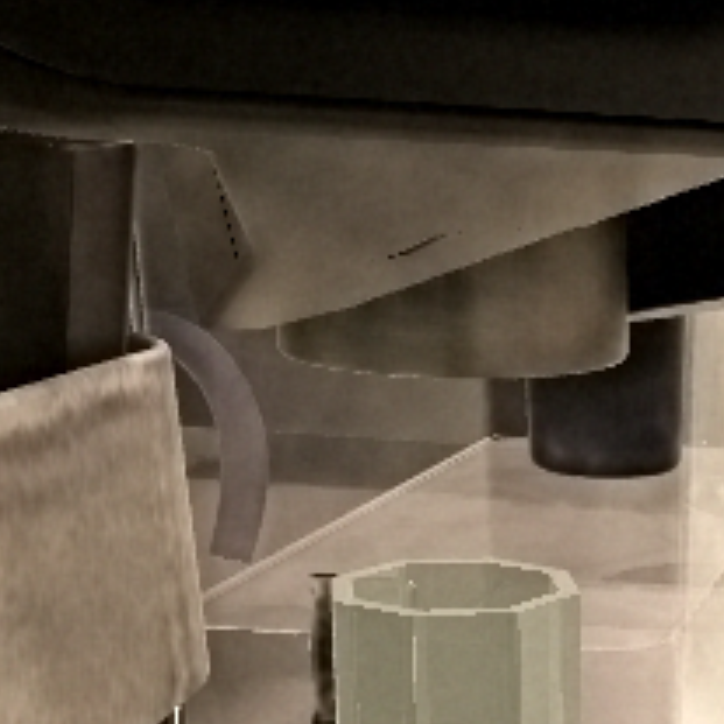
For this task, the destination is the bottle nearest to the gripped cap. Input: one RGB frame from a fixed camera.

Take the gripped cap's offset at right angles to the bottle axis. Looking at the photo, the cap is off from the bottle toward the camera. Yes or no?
Yes
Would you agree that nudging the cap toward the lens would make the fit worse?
Yes
